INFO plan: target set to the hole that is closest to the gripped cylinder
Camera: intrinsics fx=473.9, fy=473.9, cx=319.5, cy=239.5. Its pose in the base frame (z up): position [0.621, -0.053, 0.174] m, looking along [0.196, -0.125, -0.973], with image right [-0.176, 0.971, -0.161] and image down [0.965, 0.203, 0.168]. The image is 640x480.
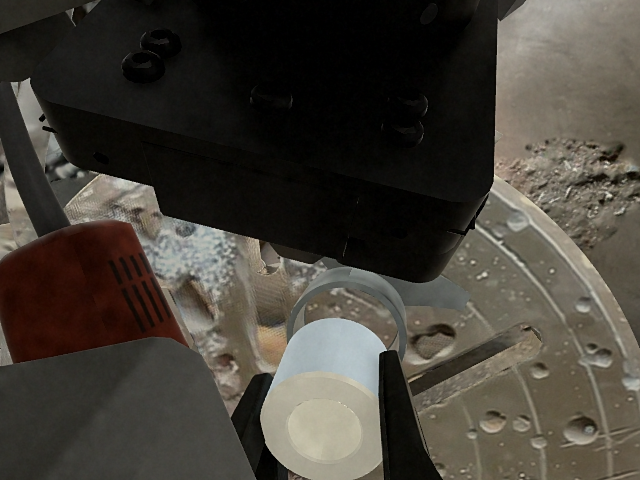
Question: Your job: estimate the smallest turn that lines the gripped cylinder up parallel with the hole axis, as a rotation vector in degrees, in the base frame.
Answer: [2, -7, 0]
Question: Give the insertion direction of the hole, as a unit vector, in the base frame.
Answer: [0.00, 0.00, -1.00]
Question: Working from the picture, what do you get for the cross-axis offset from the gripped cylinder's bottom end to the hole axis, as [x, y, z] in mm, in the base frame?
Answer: [-7.5, 0.8, 0.0]
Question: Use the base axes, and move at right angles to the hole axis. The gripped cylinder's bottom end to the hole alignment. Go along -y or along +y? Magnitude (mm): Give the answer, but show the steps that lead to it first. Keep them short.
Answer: Move right ≈ 0.2 mm, along [0.08, 1.00, 0.00]
Move to the far side ≈ -7.5 mm, along [1.00, -0.08, 0.00]
y: 0.2 × 1.0 + -7.5 × -0.08 = 0.8 mm
Answer: 0.8 mm +y
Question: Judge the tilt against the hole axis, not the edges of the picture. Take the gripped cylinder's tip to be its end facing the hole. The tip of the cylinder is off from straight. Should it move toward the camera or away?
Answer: away
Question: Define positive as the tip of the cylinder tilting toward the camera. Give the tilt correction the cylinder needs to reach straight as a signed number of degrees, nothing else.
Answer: -7
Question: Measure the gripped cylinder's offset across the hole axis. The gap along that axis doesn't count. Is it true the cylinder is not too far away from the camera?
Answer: No
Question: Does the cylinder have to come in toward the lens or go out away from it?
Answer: in
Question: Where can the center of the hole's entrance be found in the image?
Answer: (345, 339)
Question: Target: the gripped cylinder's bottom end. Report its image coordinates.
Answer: (337, 364)
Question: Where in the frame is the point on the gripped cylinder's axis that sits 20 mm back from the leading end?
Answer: (329, 402)
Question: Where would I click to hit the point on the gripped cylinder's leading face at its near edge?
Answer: (351, 318)
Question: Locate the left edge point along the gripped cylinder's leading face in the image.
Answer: (286, 349)
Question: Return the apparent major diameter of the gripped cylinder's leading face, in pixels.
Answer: 107
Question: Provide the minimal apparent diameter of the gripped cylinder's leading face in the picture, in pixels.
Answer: 92
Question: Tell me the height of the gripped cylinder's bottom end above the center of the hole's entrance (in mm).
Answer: 3.5
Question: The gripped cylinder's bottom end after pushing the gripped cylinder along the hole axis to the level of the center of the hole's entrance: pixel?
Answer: (338, 359)
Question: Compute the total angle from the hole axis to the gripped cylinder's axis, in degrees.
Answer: 8
